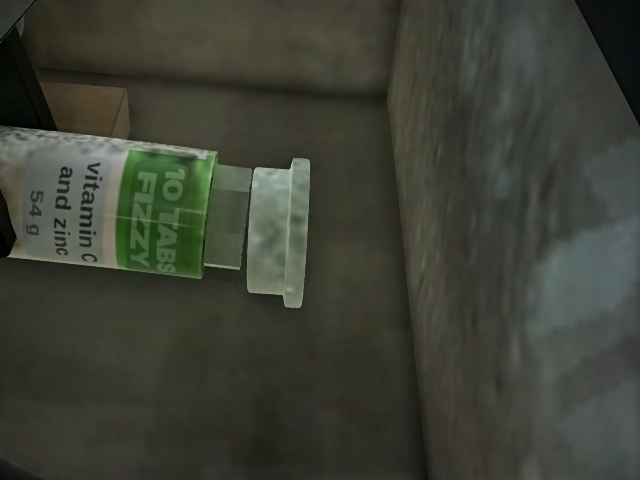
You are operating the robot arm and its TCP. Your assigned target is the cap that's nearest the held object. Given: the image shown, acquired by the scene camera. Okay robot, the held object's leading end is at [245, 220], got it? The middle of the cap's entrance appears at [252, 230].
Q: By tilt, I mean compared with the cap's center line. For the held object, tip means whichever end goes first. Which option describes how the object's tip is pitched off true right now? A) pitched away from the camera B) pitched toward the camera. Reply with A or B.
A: A
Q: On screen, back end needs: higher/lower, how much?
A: Lower, 4°
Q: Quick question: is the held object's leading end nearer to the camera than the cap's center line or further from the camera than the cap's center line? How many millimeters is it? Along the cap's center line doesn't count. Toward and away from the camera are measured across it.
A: Hard to tell from this view: probably between 14.0 mm nearer and 4.0 mm further. I'd look again from closer, or from another side.
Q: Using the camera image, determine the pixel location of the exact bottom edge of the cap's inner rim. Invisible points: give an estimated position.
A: [249, 289]
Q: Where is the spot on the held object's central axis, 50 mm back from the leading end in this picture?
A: [20, 193]
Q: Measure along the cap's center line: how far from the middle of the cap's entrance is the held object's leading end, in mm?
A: 1.5 mm
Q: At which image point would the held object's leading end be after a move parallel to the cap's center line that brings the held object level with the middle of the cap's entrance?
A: [252, 220]
